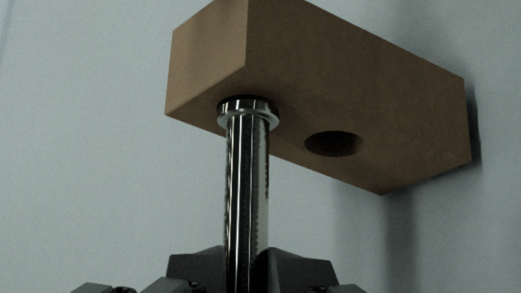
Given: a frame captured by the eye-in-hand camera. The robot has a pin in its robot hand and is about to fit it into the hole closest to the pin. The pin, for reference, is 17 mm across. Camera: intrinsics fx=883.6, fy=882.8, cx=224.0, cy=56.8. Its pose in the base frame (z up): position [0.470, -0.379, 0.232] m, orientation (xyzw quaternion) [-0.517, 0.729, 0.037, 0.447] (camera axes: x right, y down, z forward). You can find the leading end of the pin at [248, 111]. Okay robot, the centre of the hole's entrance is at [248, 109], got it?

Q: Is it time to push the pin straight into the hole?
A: Not yet. Swing the pin's tail end 4° toward the viewer, pivoting on its leading end. Shift the pin 3.9 mm away from the viewer. Then slide it straight in.

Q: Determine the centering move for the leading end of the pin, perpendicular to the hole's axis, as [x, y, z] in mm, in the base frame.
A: [0.5, 2.7, -2.8]

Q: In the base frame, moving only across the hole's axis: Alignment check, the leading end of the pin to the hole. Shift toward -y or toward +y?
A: +y

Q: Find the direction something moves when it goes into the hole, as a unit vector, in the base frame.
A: [0.99, -0.17, 0.00]
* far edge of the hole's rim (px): [247, 124]
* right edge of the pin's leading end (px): [279, 111]
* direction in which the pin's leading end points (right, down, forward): [0.03, -0.88, 0.46]
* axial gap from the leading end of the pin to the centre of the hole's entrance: 2.4 mm
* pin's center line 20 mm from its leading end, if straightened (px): [245, 177]
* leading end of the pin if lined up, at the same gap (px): [248, 117]
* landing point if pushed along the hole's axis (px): [248, 103]
